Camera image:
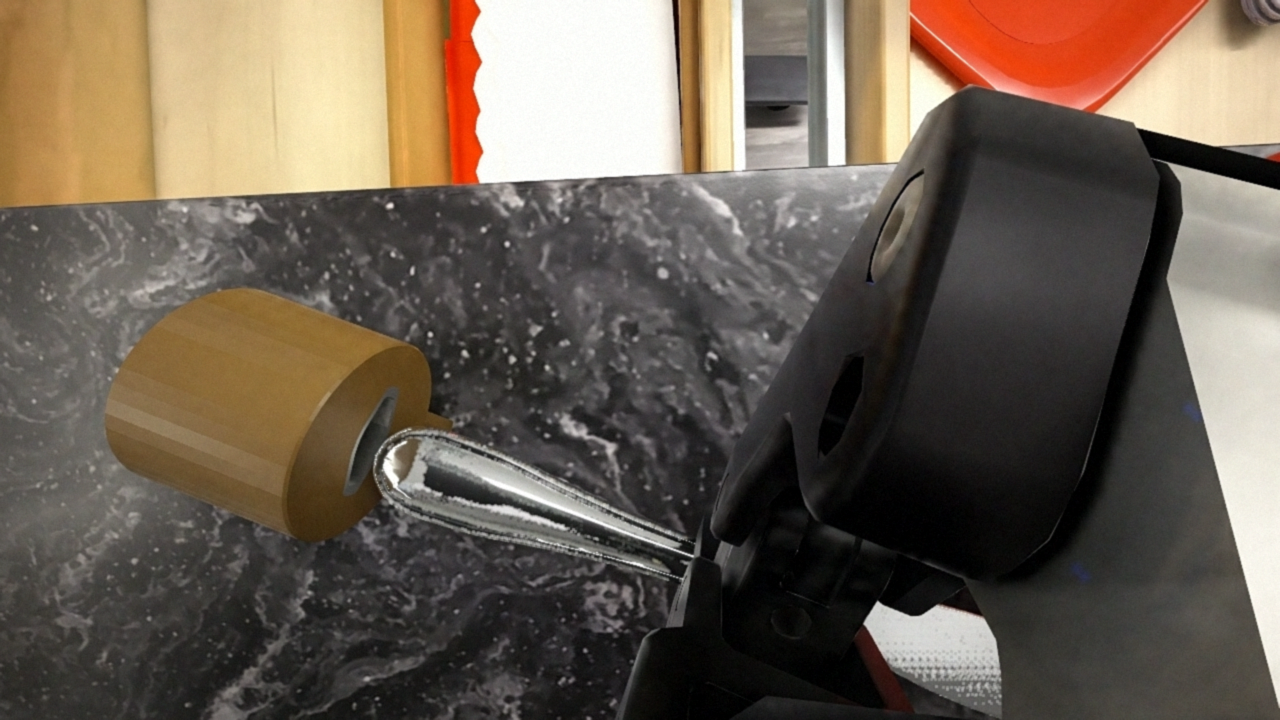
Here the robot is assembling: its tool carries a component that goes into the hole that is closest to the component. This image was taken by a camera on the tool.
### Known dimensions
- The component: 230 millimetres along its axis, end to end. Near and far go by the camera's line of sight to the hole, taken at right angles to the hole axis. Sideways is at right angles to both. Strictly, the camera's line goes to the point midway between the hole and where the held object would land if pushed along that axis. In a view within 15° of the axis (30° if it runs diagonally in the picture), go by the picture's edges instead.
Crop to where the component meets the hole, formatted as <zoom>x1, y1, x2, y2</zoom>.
<zoom>260, 240, 720, 700</zoom>
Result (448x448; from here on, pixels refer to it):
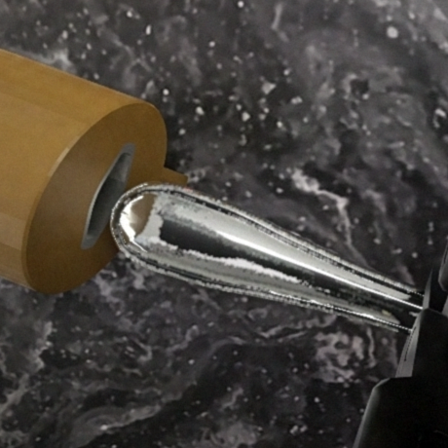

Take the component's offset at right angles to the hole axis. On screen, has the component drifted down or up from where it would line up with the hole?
Down

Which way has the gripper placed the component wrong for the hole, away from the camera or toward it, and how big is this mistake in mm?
Away from the camera, 1.9 mm.

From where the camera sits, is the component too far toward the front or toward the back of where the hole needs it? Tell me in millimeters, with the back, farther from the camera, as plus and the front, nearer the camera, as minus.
+1.9 mm

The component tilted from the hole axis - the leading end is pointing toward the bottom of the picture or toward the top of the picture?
down

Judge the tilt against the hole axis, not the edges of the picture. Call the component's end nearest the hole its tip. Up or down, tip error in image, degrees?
Down 2°

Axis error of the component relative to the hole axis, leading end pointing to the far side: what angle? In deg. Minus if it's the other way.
-3

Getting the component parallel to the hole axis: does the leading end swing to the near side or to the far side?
far side

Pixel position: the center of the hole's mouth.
(109, 195)

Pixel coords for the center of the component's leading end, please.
(114, 208)

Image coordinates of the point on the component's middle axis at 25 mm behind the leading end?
(214, 242)

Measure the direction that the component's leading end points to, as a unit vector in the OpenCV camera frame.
[-0.95, -0.32, 0.00]

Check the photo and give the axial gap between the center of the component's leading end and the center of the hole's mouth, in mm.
1.8

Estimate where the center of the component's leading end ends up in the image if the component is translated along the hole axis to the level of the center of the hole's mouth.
(107, 206)

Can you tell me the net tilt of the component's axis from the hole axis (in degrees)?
4
